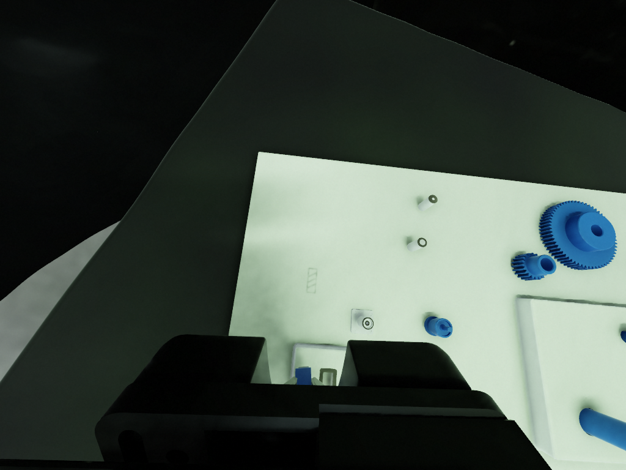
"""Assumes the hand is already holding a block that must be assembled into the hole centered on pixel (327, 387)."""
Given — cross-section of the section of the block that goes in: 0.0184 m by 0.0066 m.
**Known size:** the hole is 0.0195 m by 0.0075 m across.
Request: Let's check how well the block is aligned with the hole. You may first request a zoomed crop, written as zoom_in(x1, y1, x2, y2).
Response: zoom_in(230, 340, 340, 450)
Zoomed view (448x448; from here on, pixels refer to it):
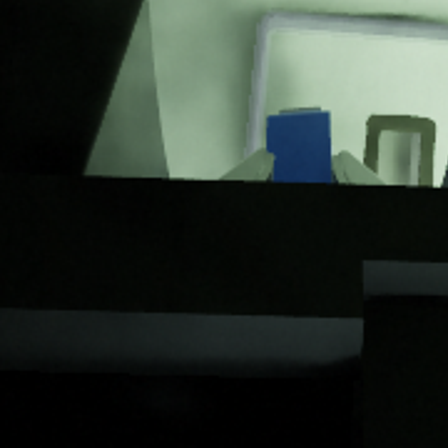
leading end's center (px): (303, 172)
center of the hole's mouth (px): (397, 194)
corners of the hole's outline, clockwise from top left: (379, 129), (422, 132), (415, 261), (371, 258)
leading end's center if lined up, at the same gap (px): (408, 226)
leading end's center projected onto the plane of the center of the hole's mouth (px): (300, 145)

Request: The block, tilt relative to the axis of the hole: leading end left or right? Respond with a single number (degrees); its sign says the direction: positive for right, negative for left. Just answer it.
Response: 3

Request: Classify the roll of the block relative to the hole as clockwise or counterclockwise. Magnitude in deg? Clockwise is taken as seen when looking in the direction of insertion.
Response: counterclockwise, 9°

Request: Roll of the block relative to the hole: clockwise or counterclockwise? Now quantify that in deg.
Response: counterclockwise, 9°

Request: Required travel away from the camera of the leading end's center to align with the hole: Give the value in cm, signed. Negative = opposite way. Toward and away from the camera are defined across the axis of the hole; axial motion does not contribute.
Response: 1.19

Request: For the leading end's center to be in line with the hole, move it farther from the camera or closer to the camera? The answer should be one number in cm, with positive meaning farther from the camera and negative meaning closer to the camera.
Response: 1.19

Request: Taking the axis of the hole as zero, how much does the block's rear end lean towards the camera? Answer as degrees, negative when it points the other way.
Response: 2

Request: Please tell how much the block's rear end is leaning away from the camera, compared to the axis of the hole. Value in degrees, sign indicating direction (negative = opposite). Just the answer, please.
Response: -2
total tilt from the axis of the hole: 3°
